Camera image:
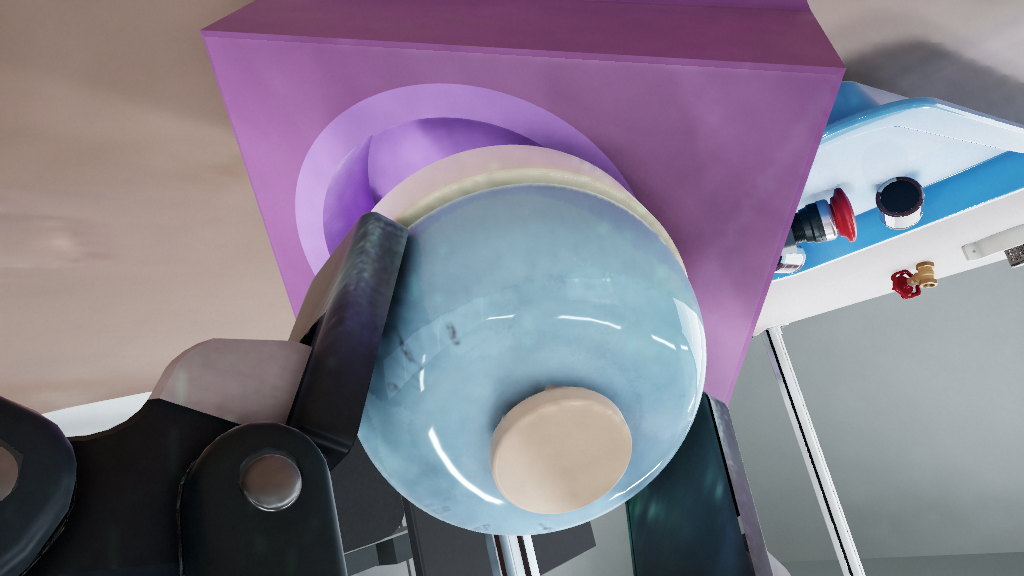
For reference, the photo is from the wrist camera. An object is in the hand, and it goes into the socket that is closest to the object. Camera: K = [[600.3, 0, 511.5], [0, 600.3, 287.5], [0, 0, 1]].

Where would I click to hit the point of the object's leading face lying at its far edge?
(472, 442)
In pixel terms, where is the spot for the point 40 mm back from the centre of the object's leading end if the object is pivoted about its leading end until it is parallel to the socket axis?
(453, 484)
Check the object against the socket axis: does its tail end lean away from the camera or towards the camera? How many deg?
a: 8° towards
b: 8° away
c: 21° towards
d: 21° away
c
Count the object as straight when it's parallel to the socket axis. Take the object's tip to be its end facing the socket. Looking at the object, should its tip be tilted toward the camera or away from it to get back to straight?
toward
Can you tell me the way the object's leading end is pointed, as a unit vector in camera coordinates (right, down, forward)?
[-0.18, -0.42, 0.89]
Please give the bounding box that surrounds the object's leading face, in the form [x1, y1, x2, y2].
[335, 144, 662, 442]
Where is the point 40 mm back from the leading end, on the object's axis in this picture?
(554, 436)
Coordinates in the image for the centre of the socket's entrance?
(467, 260)
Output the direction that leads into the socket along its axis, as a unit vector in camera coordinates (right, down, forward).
[0.19, -0.63, 0.75]
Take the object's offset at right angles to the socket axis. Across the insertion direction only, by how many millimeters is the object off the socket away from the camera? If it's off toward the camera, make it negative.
-4.4 mm
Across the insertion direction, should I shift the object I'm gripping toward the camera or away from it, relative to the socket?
I should shift it away from the camera.
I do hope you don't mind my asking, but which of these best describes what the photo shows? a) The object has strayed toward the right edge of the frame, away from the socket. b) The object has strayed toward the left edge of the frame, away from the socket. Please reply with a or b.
a
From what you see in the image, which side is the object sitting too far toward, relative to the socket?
The right
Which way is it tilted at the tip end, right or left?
left
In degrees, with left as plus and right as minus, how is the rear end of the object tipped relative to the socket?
-16°
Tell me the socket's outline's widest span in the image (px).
307 px
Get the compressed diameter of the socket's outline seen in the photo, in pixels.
234 px
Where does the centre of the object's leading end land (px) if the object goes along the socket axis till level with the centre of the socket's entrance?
(520, 263)
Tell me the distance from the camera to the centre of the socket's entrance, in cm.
13.6 cm
